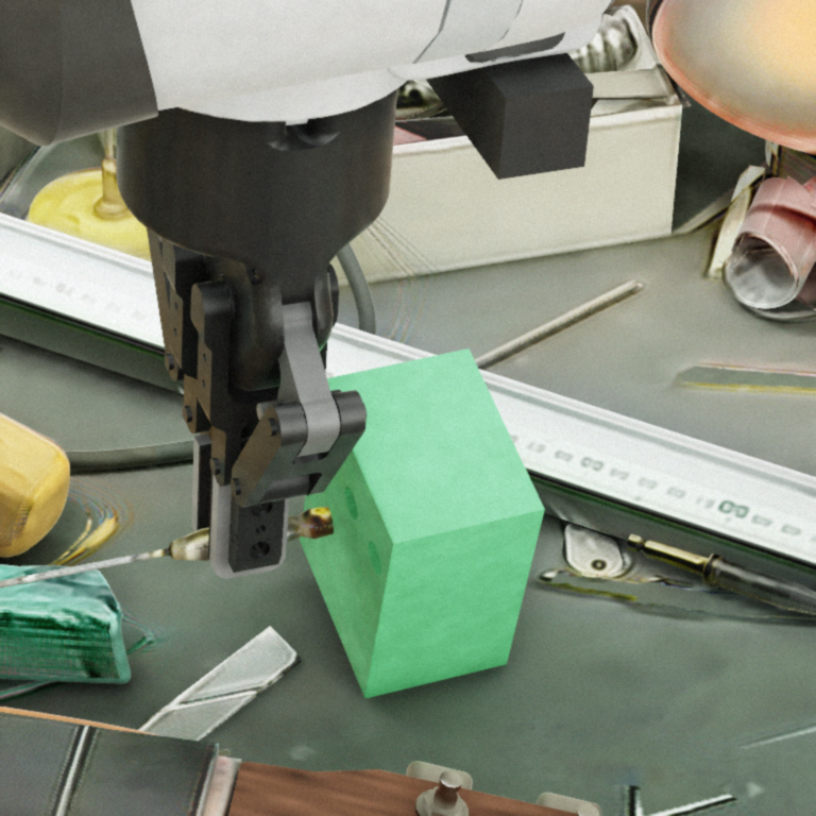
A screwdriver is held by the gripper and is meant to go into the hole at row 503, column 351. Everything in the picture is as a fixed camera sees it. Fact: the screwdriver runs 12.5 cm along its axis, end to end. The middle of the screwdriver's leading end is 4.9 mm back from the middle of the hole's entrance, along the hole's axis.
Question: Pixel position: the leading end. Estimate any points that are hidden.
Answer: (332, 519)
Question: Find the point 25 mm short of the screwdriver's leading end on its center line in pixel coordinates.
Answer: (253, 535)
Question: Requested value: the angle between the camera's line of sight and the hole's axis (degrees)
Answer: 74
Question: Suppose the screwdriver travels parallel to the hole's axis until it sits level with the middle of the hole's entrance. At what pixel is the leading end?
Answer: (347, 516)
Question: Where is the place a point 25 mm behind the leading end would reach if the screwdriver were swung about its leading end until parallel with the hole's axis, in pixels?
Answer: (253, 537)
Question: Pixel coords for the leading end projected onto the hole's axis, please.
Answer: (336, 506)
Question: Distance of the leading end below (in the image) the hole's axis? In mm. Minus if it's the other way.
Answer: 3.6
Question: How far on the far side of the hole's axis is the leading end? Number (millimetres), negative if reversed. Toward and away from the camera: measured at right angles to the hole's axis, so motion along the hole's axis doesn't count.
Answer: 7.2
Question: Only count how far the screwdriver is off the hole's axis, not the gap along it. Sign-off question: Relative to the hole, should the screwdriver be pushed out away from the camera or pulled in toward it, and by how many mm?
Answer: In toward the camera, 7.2 mm
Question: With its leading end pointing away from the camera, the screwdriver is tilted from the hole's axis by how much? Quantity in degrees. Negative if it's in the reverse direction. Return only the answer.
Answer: 1
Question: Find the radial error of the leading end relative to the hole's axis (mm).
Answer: 8.1
